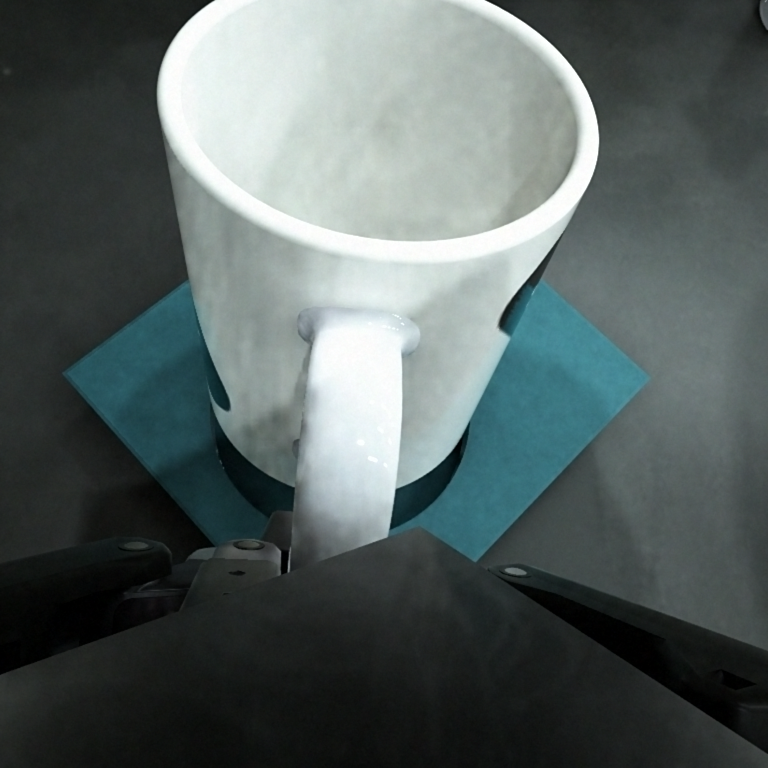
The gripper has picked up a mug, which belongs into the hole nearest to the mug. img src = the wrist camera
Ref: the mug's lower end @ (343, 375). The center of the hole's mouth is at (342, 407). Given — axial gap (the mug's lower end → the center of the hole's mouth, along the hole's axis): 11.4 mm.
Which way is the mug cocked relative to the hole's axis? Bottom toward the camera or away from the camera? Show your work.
If it were straight, the mug would be seen about 21° from end-on
It's seen about 33° from end-on
Its top leans 33 - 21 = 12° away from the camera, so its bottom points toward the camera
Final answer: toward

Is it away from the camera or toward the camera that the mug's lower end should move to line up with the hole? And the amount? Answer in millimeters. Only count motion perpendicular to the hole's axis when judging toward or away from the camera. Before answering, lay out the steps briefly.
Bottom at (343, 375), hole at (342, 407)
Gap along the axis ≈ 11.4 mm
Pushed straight in, it lands at (342, 387)
Its miss has a component of 20.1 px away from the camera
Scale that way ≈ 2.84 px/mm
Offset = 20.1 / 2.84 = 7.1 mm
Final answer: toward, 7.1 mm

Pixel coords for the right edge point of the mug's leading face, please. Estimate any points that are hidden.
(473, 390)

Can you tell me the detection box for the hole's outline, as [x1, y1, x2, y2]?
[210, 291, 469, 538]

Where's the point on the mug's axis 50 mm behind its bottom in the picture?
(358, 272)

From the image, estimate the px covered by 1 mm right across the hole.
3.0

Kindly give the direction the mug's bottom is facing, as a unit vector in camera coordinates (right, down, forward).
[-0.12, 0.53, 0.84]
